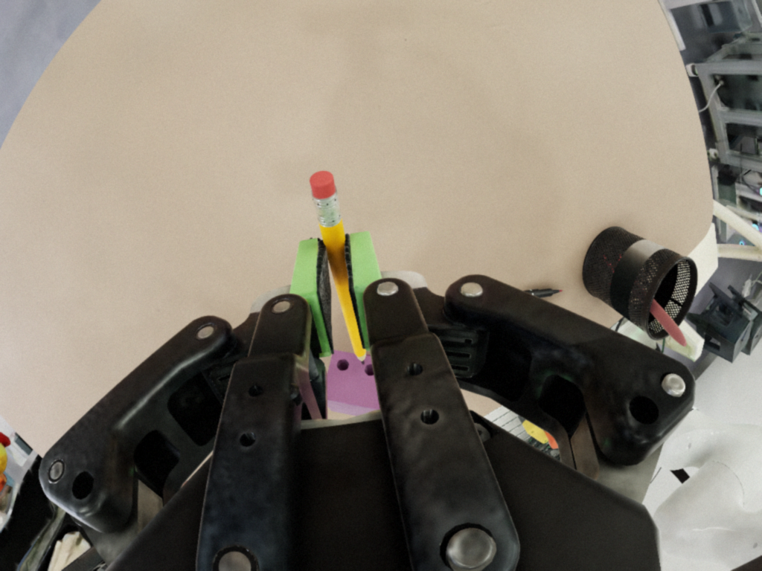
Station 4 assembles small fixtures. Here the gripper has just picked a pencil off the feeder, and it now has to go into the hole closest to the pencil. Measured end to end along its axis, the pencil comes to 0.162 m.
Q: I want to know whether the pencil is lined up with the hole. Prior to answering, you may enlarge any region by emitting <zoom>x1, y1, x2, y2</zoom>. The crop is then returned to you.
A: <zoom>310, 300, 410, 400</zoom>
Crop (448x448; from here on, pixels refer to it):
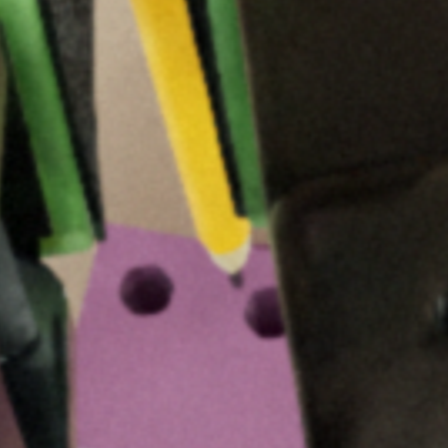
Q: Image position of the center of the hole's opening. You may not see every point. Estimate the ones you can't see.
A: [271, 312]
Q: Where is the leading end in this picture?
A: [238, 285]
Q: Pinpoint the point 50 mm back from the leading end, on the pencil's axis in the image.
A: [208, 164]
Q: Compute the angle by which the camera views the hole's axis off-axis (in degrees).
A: 18°
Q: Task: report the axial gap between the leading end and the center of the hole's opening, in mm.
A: 8.1 mm
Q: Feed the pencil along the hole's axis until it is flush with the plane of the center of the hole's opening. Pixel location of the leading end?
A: [241, 301]
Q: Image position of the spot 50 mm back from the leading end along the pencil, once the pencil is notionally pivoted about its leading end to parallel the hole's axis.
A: [210, 155]
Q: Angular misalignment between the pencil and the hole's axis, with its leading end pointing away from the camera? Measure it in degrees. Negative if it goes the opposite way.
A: 1
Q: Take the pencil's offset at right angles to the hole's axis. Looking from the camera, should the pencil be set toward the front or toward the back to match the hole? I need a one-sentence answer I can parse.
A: It should be set toward the front.
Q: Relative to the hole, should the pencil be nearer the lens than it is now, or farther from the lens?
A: Nearer
